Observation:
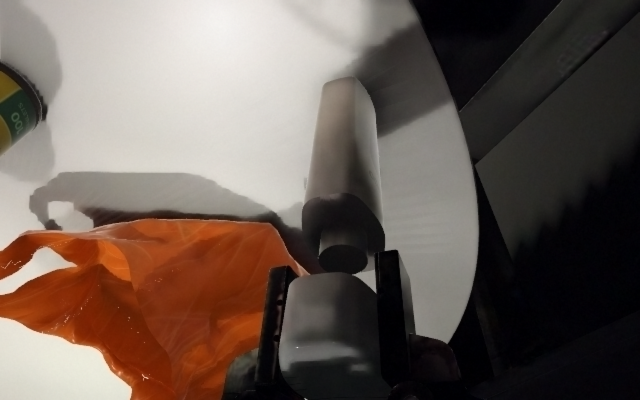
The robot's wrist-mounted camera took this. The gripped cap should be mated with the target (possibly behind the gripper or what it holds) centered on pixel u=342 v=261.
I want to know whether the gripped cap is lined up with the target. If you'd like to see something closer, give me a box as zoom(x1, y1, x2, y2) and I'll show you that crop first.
zoom(210, 170, 440, 400)
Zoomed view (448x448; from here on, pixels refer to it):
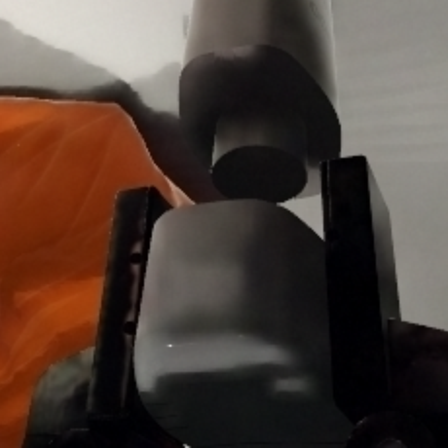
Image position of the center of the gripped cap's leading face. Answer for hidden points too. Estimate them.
(254, 283)
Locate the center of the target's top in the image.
(258, 177)
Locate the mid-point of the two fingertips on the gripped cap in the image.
(252, 196)
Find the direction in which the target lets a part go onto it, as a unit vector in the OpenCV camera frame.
[0.08, -0.67, 0.74]
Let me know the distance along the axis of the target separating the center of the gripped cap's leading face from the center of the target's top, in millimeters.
23.3 mm
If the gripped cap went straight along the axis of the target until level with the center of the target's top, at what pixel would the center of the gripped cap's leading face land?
(259, 172)
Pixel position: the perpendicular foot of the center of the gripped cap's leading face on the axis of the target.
(253, 288)
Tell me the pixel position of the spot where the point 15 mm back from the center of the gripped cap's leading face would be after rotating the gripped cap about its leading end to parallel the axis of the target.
(249, 372)
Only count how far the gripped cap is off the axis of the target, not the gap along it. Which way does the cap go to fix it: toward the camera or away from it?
Away from the camera, 1.6 mm.
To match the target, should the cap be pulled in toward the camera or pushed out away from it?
Pushed out
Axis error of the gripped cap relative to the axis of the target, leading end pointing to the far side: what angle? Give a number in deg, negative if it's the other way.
-1
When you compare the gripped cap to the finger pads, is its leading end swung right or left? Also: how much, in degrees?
0°
